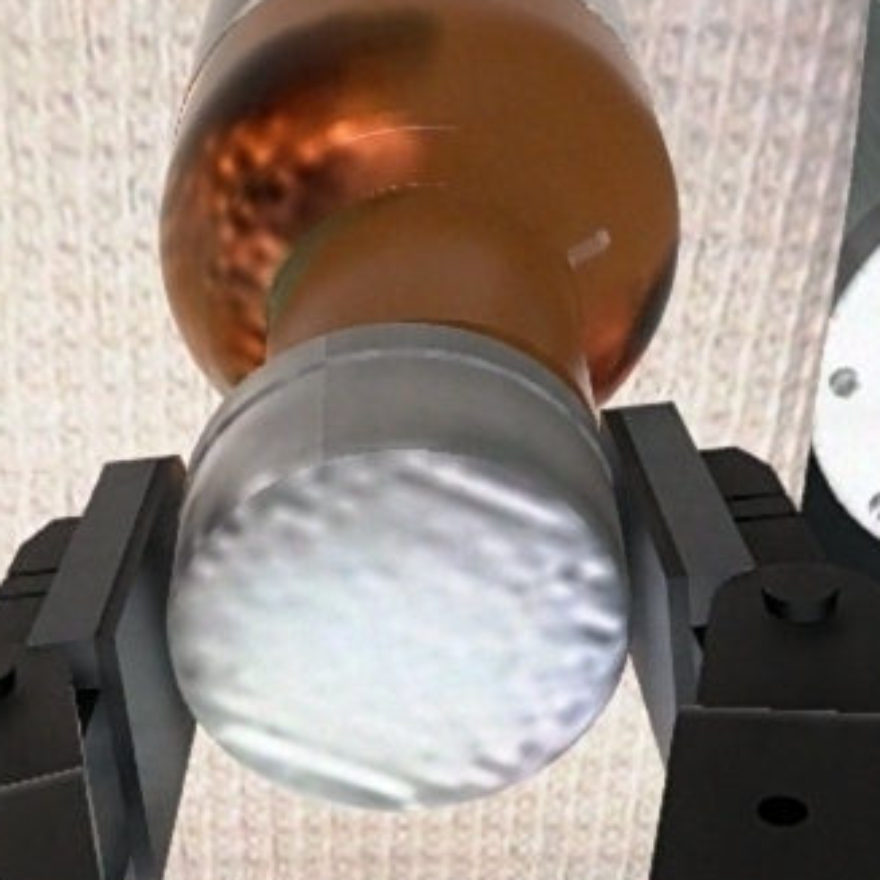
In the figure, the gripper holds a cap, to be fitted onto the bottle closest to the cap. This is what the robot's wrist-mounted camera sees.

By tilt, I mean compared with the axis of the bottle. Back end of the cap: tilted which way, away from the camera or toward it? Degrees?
Toward the camera, 2.8°

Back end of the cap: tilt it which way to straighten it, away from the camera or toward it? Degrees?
Away from the camera, 2.8°

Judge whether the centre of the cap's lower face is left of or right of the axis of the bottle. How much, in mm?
Left, 3.1 mm
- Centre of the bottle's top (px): [428, 467]
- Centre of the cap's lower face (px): [399, 510]
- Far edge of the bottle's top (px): [437, 602]
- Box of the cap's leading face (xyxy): [182, 321, 613, 679]
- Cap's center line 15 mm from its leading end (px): [405, 612]
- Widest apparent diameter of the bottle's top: 351 px
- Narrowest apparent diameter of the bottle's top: 282 px
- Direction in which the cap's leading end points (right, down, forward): [-0.03, -0.43, 0.90]
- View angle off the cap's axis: 35.4°
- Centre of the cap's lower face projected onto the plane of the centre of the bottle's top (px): [397, 471]
